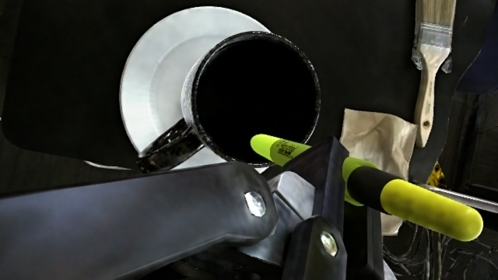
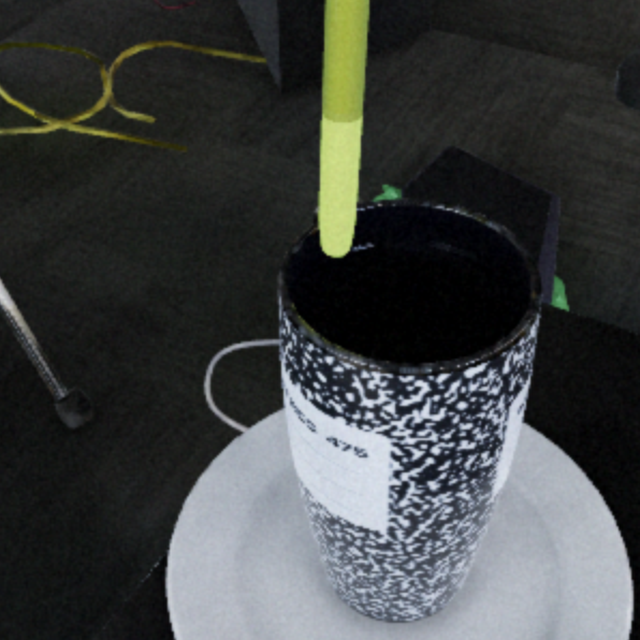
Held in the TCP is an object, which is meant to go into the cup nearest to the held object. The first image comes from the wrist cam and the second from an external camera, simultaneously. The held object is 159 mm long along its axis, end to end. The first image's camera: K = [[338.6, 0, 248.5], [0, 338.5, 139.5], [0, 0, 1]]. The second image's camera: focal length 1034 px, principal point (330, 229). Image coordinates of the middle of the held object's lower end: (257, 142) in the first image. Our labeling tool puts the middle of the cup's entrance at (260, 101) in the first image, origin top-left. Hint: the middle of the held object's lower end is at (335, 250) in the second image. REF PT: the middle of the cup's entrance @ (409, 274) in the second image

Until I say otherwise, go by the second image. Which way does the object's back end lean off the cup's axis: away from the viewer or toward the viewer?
Away
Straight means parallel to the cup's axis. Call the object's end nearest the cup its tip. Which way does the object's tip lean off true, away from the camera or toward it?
Toward
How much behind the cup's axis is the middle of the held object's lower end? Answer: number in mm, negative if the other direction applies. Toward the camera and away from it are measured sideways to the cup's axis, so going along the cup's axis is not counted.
8
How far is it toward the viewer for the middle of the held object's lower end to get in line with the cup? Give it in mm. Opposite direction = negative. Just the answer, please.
8
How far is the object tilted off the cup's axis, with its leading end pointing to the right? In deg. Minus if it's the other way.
-2.3
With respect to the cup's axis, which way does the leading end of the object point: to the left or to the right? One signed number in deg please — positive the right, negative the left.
-2.3
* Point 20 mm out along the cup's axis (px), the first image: (271, 101)
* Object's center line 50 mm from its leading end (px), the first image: (281, 151)
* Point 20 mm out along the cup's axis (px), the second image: (411, 226)
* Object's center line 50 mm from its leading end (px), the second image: (341, 116)
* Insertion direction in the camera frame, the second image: [0.01, 0.79, 0.61]
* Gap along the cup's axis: 3 mm
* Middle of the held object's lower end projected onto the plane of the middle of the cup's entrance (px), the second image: (335, 257)
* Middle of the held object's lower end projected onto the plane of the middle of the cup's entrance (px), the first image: (255, 141)
